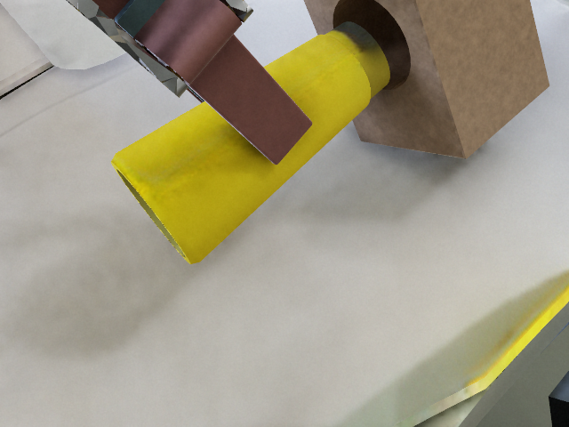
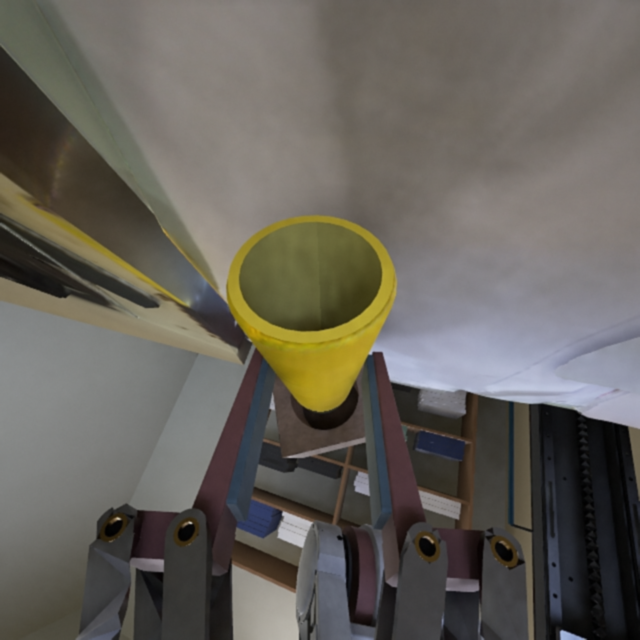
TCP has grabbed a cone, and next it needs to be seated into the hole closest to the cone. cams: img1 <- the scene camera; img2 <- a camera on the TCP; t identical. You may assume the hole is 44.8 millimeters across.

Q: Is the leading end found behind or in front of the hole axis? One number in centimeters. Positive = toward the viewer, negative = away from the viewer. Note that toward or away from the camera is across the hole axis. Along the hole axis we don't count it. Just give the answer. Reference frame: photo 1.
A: -0.07
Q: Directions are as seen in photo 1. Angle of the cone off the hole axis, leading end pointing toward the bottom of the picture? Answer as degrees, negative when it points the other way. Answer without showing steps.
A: -1
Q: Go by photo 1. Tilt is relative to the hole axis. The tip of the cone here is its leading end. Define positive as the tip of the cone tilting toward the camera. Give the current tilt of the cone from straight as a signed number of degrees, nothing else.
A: 9
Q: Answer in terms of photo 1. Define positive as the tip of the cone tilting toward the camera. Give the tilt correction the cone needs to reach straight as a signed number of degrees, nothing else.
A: -9
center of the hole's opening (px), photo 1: [370, 43]
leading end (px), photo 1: [363, 55]
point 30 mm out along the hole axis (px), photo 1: [320, 79]
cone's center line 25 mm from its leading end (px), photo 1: [319, 88]
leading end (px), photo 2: [321, 387]
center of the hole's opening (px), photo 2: [323, 393]
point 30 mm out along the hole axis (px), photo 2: [316, 382]
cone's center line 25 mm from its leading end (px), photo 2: [320, 373]
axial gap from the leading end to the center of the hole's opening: 0.54 cm
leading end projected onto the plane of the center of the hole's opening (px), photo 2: [322, 389]
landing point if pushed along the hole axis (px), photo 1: [372, 48]
